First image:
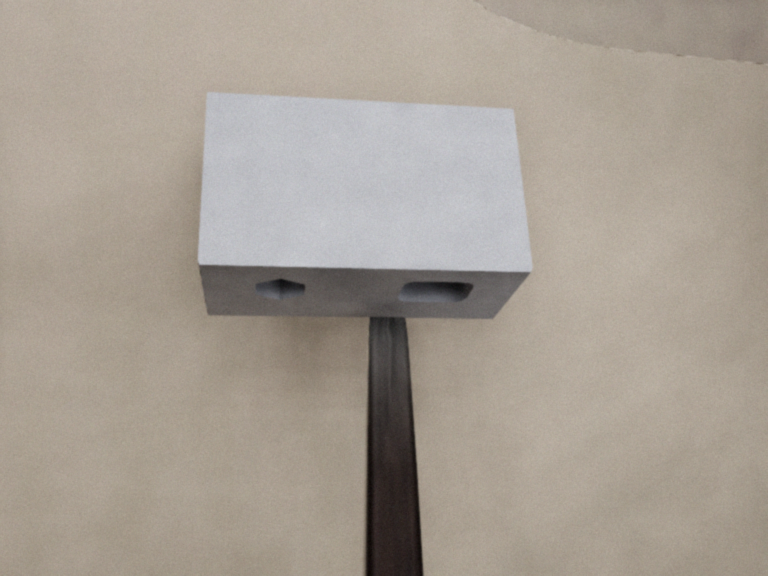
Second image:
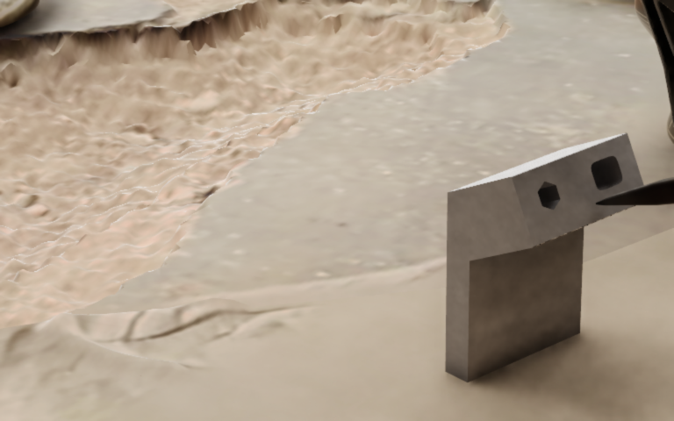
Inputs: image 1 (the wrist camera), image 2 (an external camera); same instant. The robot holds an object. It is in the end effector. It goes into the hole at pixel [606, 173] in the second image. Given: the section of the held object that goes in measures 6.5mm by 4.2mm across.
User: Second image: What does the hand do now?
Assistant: Tilt the object's tail end 3 degrees toward the top of the picture, pivoting on its leading end. Move the object 7 mm toward the top of the picture and 5 mm to the far side. Then guide it straight in.
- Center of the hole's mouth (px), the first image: (435, 292)
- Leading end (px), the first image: (387, 317)
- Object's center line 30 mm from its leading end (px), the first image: (392, 531)
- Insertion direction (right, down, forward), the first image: [-0.04, -0.93, 0.37]
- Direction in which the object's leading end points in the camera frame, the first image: [-0.02, -0.94, 0.33]
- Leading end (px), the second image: (602, 201)
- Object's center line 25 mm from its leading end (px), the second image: (669, 190)
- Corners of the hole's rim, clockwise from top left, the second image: (589, 164), (615, 154), (624, 181), (598, 192)
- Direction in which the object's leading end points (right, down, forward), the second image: [-0.59, 0.10, 0.80]
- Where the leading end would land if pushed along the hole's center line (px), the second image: (598, 201)
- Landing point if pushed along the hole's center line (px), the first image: (387, 307)
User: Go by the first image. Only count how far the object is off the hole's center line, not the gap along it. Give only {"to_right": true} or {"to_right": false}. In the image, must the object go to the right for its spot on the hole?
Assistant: {"to_right": true}
